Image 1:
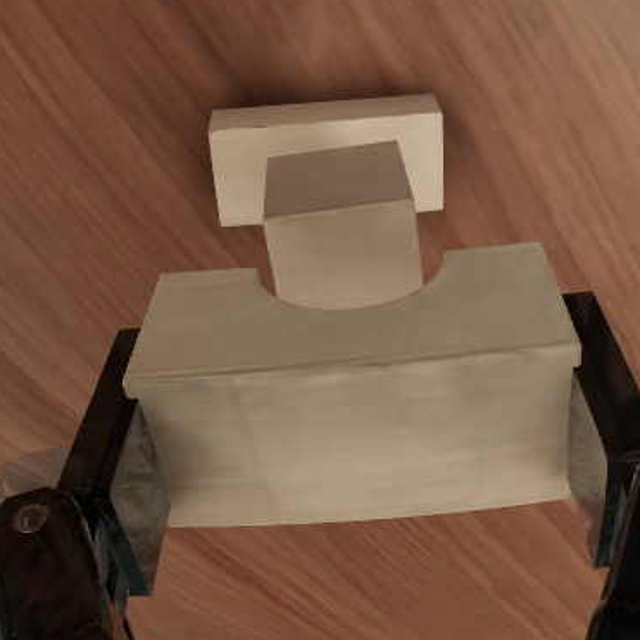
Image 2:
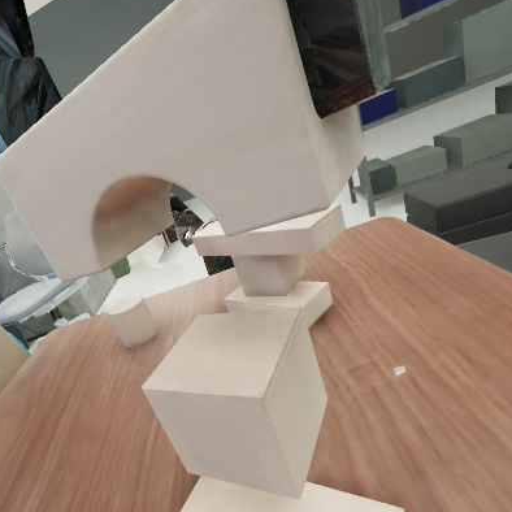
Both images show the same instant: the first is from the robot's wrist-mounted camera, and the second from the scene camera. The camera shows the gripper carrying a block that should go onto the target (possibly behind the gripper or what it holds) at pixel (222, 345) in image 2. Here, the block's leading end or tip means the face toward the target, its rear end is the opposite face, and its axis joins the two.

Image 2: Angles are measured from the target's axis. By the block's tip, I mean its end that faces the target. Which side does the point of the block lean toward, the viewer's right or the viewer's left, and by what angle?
The viewer's right, 2°

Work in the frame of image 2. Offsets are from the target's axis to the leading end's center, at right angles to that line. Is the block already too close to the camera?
No

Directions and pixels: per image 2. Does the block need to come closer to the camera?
Yes.

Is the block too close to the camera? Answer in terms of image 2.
No.

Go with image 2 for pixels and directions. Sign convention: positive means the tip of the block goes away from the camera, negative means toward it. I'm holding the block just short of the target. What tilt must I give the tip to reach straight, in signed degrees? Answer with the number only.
3

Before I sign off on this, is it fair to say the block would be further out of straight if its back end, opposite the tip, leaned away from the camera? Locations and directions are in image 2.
Yes

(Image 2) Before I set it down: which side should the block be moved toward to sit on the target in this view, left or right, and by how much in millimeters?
Left, 3.4 millimeters

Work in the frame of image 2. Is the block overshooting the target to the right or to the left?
right
